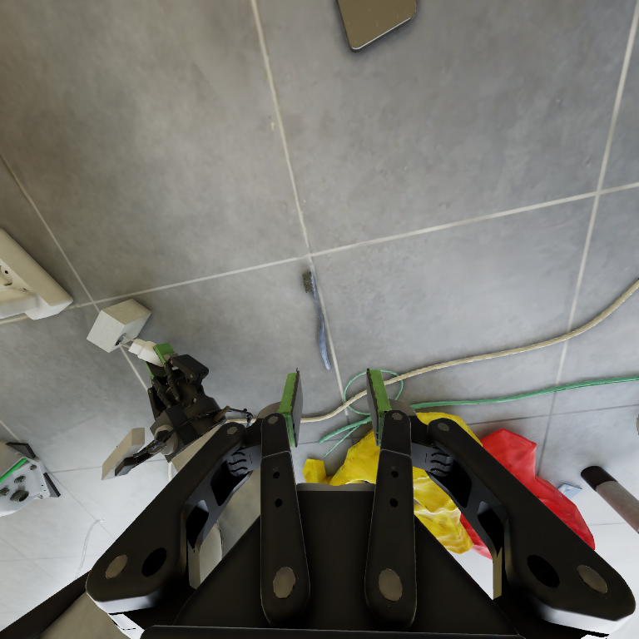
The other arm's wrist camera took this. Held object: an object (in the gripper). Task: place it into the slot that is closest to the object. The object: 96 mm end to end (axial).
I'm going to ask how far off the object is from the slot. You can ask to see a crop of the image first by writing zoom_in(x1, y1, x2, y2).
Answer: zoom_in(90, 290, 190, 390)
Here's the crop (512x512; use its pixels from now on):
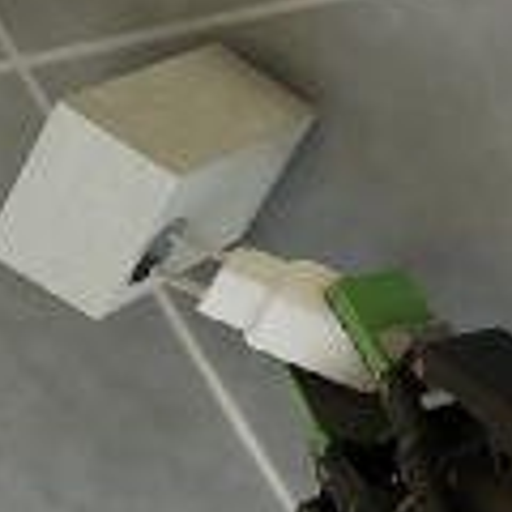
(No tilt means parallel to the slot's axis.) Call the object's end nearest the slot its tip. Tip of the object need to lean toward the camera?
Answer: No
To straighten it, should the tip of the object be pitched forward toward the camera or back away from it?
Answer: The tip should be pitched back away from the camera.
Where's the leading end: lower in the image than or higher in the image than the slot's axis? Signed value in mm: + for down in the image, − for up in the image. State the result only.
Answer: 0
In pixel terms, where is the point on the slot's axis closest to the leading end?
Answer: [160, 252]
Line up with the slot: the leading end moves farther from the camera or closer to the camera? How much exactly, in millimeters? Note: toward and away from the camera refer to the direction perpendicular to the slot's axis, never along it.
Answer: Unclear from this view: probably between 8 mm closer and 9 mm farther. A closer look or another angle would help.
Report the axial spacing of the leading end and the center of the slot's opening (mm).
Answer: 1 mm
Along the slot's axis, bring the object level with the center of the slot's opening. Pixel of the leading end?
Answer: [159, 249]
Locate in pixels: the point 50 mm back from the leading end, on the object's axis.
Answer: [323, 321]
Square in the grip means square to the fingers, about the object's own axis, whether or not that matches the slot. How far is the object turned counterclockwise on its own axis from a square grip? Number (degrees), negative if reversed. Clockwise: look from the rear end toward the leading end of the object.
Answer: 3
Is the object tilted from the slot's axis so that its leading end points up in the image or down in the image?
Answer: Down
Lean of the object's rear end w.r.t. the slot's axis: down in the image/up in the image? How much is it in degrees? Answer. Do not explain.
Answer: Up, 10°
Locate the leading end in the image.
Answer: [161, 251]
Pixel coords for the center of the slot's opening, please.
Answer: [158, 251]
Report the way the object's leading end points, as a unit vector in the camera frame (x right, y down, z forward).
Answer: [-0.75, -0.52, -0.42]
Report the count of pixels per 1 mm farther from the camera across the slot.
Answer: 1.0
